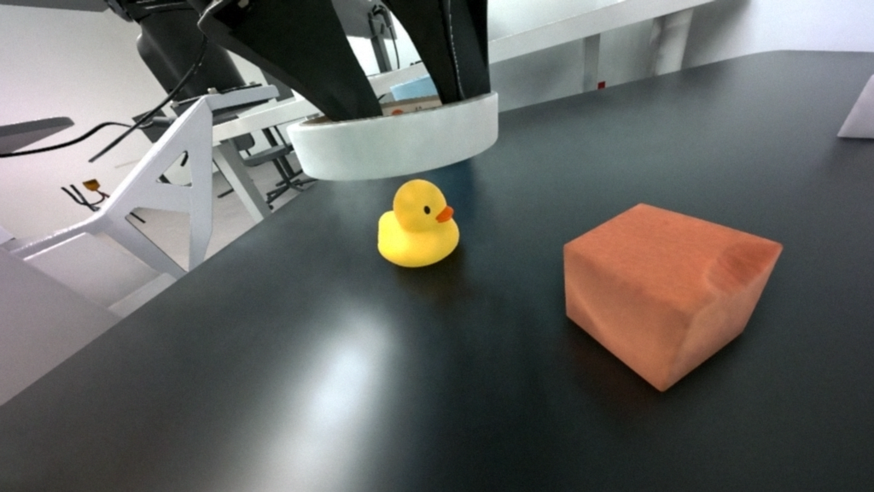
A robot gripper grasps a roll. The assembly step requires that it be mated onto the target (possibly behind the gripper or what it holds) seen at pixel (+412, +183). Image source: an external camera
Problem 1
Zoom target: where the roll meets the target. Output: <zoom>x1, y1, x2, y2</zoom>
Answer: <zoom>230, 10, 490, 270</zoom>
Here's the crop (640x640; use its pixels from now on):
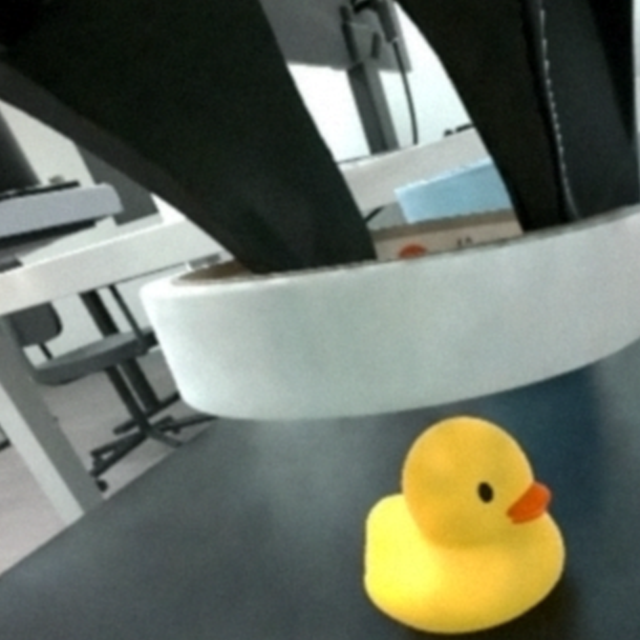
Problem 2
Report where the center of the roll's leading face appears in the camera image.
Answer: (424, 341)
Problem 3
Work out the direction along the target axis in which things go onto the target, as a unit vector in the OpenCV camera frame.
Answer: [0.25, 0.80, 0.54]
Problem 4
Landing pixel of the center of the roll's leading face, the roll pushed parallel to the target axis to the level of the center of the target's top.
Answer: (451, 425)
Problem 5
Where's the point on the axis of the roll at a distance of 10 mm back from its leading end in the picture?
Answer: (413, 285)
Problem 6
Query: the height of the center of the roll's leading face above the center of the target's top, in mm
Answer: 17
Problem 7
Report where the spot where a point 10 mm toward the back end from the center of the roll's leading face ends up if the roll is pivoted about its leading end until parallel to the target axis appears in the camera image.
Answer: (407, 286)
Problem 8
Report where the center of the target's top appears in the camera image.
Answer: (449, 426)
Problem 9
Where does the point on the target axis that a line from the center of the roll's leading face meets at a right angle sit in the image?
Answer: (422, 342)
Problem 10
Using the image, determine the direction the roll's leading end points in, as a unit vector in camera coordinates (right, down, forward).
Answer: [0.13, 0.83, 0.54]
